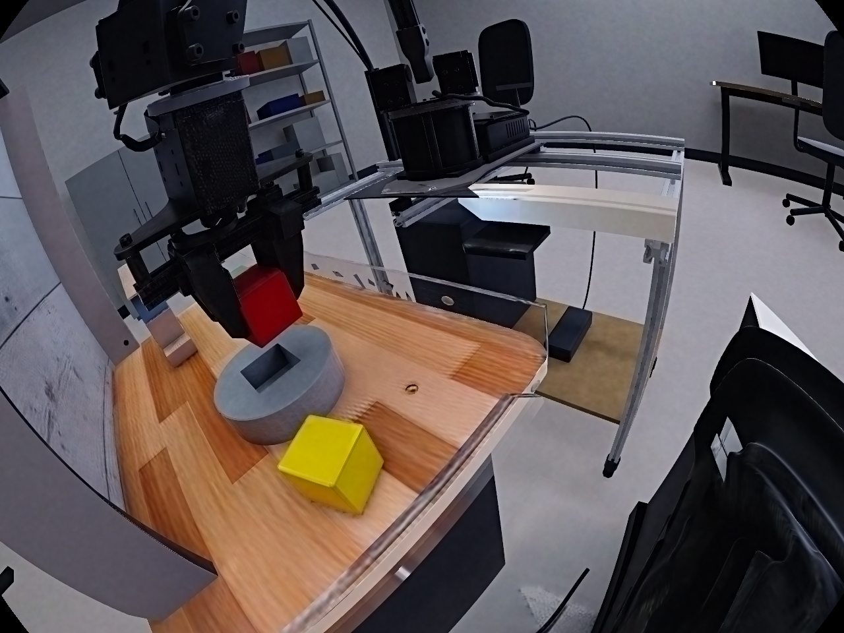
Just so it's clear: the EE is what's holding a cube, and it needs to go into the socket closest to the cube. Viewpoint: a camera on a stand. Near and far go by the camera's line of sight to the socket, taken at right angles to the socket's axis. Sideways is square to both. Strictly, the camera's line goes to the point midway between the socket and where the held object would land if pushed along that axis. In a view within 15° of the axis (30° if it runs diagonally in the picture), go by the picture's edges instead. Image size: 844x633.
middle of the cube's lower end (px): (270, 326)
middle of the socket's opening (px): (268, 366)
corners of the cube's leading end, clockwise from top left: (238, 336), (276, 306), (304, 315), (262, 349)
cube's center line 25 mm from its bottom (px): (249, 286)
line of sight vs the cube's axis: 65 deg
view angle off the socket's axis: 59 deg
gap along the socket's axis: 27.0 mm
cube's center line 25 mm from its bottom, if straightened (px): (248, 286)
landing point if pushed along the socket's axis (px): (291, 363)
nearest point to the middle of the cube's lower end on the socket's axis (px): (246, 330)

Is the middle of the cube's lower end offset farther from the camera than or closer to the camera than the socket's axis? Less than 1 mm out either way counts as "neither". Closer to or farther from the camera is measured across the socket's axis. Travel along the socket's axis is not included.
closer

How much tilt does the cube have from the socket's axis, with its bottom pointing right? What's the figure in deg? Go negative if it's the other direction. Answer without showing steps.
0

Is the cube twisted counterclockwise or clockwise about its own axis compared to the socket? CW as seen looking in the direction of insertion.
counterclockwise
